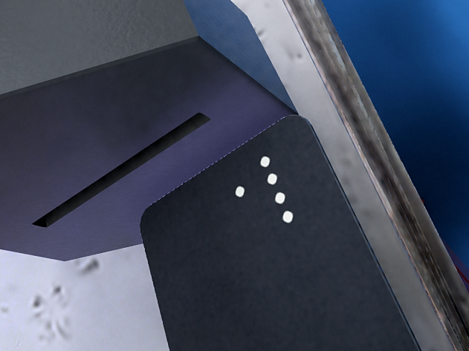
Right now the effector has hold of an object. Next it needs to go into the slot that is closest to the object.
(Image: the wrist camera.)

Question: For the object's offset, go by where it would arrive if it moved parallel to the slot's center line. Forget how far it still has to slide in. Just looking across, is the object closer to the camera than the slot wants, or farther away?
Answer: closer
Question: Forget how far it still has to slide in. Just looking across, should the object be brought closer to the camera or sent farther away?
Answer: farther away
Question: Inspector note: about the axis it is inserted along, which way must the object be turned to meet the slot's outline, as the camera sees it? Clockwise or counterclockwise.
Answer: clockwise
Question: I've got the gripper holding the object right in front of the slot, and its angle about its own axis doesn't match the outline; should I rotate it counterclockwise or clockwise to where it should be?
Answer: Rotate it 6° clockwise.
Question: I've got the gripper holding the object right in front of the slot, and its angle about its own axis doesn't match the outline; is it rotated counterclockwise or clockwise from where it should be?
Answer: It's rotated 6° counterclockwise from where it should be.
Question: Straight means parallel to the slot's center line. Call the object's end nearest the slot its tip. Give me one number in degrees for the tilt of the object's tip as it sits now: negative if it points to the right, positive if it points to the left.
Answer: -2°
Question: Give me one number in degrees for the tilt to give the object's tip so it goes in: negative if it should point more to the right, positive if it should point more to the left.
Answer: +2°
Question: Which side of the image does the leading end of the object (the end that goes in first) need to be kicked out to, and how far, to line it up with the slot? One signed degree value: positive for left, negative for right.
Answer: 2°
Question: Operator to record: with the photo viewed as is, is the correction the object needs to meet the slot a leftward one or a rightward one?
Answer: Leftward
